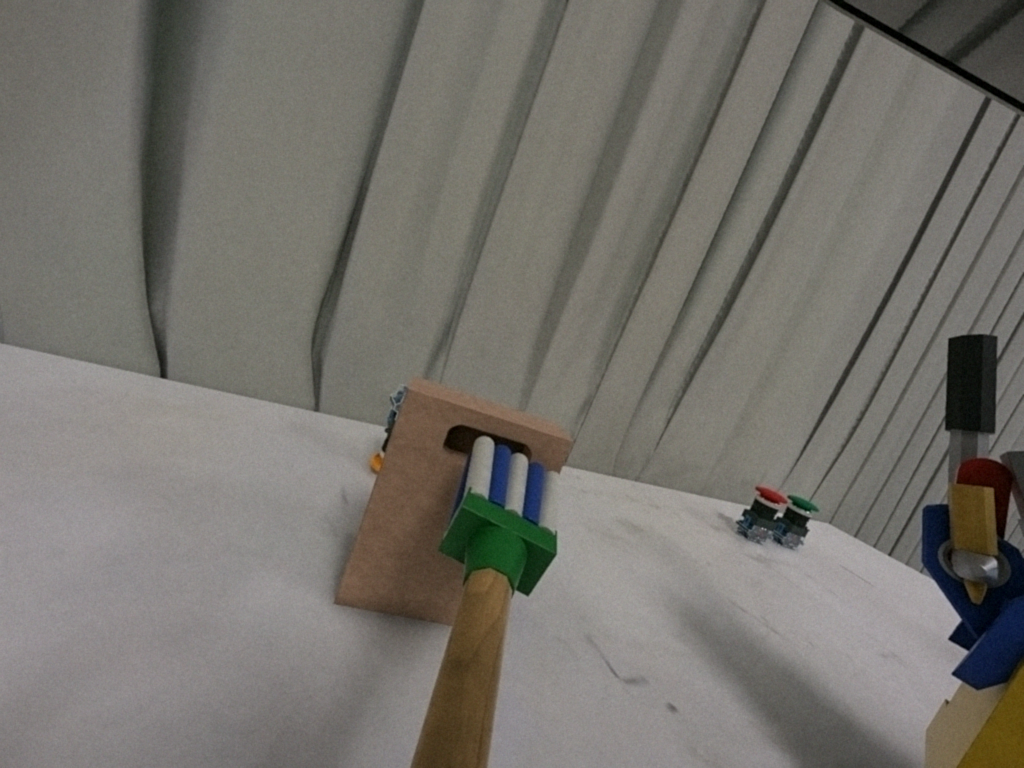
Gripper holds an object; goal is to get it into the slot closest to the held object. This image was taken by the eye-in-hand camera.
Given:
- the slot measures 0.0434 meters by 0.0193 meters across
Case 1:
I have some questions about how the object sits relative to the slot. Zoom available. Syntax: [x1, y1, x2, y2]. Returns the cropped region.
[370, 300, 830, 760]
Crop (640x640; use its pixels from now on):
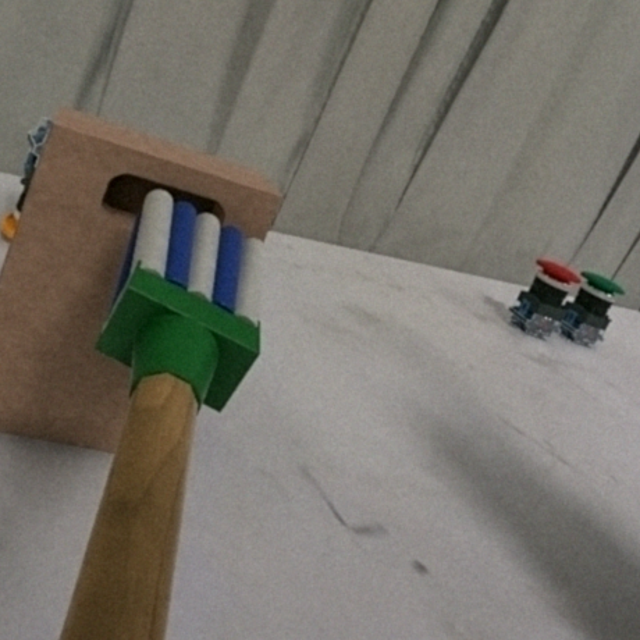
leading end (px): (201, 234)
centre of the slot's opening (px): (163, 212)
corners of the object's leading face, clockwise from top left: (152, 183), (271, 244), (247, 282), (132, 223)
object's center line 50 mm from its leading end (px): (177, 341)
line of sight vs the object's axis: 28.9 degrees
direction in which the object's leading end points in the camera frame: [0.11, -0.27, 0.96]
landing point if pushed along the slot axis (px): (191, 211)

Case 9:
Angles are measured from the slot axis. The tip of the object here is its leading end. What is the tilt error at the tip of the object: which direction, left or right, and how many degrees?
Right, 16.3°

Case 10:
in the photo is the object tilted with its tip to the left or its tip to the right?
right

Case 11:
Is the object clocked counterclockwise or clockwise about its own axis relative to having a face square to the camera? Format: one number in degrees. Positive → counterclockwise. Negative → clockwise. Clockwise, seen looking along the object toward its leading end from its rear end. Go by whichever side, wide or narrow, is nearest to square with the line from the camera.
-15.8

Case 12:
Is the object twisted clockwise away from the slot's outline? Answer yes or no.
Yes

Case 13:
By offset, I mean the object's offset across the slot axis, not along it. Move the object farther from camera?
No

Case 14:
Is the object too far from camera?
Yes
